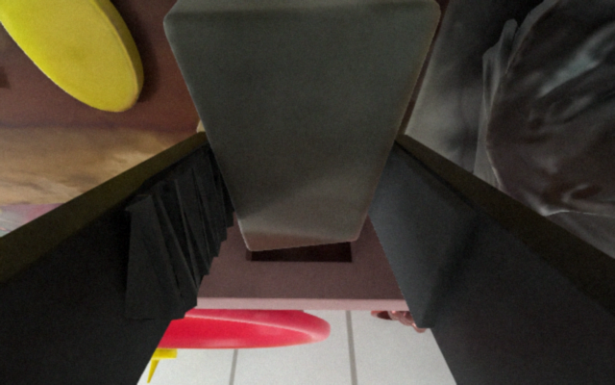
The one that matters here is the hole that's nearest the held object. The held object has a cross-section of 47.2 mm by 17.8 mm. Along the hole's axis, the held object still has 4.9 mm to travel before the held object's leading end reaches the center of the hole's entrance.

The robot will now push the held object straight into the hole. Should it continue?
Not yet. Tilt the held object's rear end 3 deg closer to the camera, pivoting on its leading end. Roll it 7 deg clockwise, as seen from its rear end. Shift the held object 3 mm closer to the camera. Then guide it straight in.

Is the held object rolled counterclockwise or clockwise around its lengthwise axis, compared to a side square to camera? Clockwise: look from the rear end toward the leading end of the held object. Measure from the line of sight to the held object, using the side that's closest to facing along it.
counterclockwise

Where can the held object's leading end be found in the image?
(301, 229)

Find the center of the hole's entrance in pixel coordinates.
(301, 240)

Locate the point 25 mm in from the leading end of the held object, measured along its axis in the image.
(301, 194)

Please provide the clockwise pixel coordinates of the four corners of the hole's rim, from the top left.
(250, 221), (353, 222), (357, 262), (244, 261)

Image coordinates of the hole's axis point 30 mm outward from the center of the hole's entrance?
(300, 204)

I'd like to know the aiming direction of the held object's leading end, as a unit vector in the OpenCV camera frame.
[-0.02, 0.63, 0.78]

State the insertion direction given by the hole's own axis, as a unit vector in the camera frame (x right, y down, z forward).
[-0.01, 0.59, 0.81]

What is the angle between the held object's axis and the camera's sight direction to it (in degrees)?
30

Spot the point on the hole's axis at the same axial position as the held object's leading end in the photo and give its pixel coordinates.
(301, 235)

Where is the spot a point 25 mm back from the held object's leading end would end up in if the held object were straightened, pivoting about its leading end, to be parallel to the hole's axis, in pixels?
(300, 197)

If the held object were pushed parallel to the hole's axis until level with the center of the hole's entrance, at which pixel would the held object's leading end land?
(301, 234)

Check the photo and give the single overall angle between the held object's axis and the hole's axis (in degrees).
3
